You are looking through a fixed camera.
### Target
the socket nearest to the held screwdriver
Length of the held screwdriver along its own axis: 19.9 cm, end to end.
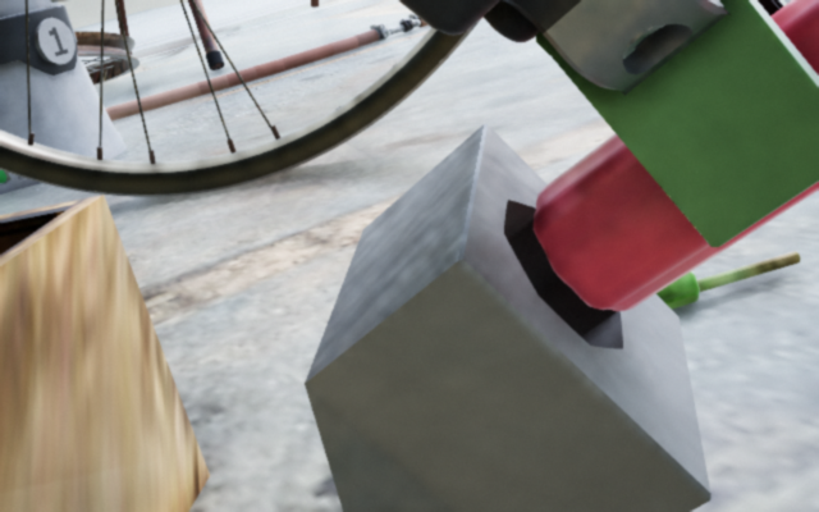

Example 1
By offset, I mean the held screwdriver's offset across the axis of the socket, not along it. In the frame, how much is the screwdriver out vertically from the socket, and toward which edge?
1 mm, toward the top edge
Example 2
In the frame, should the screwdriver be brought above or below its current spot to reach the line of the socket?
Below
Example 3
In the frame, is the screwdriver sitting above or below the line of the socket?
Above
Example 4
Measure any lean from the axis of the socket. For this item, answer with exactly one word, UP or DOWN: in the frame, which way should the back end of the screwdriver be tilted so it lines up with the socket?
UP
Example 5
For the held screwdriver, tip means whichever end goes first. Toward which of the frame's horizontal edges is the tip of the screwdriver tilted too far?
Toward the top edge
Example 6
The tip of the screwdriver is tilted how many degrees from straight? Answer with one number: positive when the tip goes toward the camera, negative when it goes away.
-3°
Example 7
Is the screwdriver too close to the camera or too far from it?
Too far
